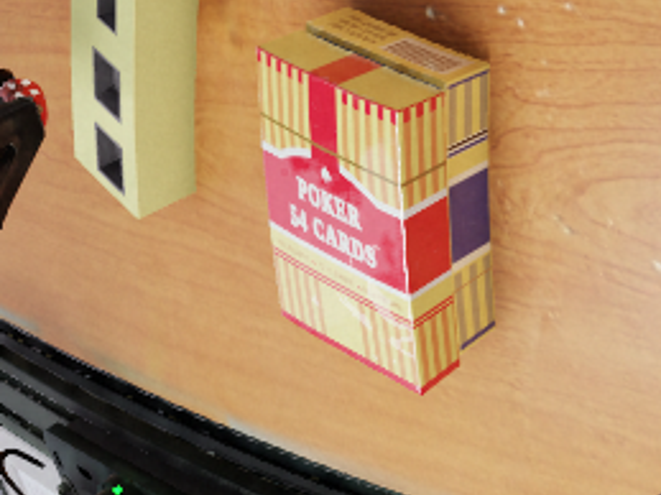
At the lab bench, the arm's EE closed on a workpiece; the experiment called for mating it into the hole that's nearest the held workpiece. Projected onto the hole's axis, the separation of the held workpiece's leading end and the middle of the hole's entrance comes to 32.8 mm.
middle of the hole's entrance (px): [106, 85]
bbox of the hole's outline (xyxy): [94, 50, 119, 120]
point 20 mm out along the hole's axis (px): [65, 100]
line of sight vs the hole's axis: 63 degrees
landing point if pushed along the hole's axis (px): [106, 80]
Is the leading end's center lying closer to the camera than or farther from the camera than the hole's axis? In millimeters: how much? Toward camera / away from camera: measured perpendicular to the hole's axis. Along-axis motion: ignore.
Unclear from this view: probably between 10 mm closer and 1 mm farther. I'd look again from closer, or from another side.
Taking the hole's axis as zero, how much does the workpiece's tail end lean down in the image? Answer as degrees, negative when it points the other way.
-6
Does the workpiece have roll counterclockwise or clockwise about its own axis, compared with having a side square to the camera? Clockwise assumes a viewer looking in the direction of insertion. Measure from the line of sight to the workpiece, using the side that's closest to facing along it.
clockwise
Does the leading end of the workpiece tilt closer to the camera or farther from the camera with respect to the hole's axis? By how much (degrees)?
farther, 3 degrees
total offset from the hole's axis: 2 mm
